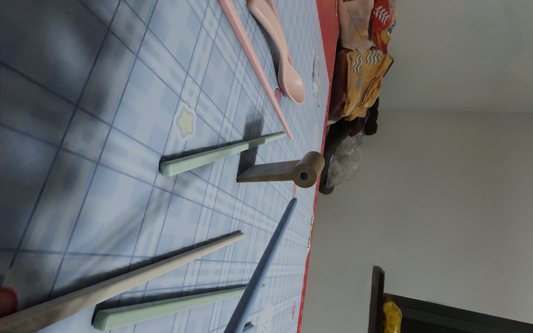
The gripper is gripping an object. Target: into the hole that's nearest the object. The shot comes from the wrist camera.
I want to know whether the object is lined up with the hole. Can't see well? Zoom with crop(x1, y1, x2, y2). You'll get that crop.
crop(260, 150, 360, 250)
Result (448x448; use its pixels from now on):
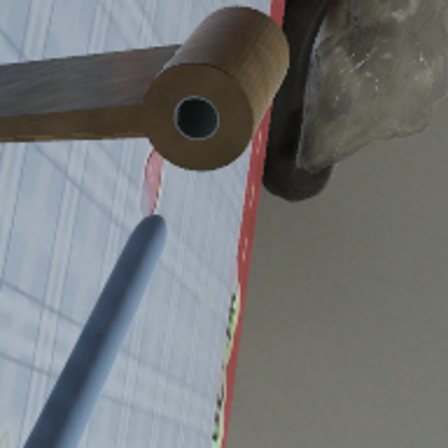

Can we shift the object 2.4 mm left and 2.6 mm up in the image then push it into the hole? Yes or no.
No. Swing the object's tail end 11° up in the image, pivoting on its leading end. Then make that move, and slide it straight in.
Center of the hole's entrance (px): [196, 118]
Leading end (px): [158, 217]
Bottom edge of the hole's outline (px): [195, 138]
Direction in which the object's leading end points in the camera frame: [0.34, -0.47, 0.81]
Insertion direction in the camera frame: [0.33, -0.29, 0.90]
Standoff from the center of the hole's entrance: 36.4 mm
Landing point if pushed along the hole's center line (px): [209, 134]
